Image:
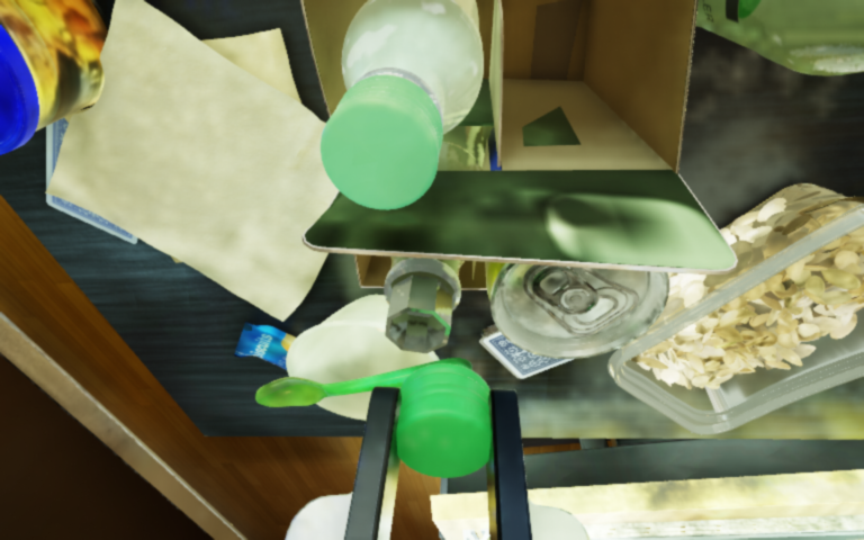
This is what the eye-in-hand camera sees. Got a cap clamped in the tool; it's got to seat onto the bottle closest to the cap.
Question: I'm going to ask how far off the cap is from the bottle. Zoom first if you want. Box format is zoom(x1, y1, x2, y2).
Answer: zoom(360, 260, 630, 530)
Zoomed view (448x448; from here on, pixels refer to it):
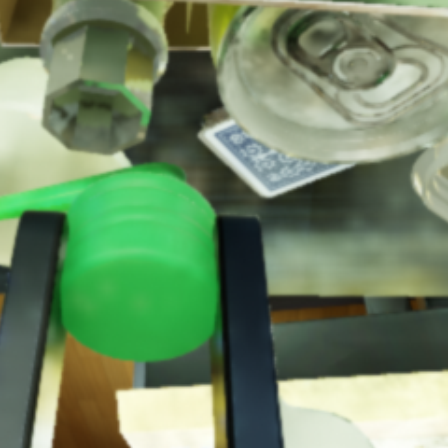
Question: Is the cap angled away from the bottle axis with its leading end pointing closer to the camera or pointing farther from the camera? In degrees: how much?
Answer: Farther, 9°
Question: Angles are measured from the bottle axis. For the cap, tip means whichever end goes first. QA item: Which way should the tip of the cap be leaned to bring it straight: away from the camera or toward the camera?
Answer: The tip should be leaned 9° toward the camera.
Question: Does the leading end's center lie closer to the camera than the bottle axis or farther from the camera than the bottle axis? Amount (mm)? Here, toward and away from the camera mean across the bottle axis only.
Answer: Farther, 8.0 mm
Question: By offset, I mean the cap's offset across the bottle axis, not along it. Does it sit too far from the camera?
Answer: Yes.
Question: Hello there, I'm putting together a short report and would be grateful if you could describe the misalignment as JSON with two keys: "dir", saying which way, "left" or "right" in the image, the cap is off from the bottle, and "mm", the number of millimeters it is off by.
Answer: {"dir": "right", "mm": 9.7}
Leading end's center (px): (141, 221)
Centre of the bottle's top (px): (95, 119)
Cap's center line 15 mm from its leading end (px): (138, 295)
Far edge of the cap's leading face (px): (136, 272)
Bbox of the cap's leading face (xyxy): [68, 165, 216, 272]
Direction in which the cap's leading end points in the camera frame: [0.06, -0.50, 0.86]
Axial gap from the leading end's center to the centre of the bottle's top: 15.2 mm
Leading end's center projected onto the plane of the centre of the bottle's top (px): (145, 152)
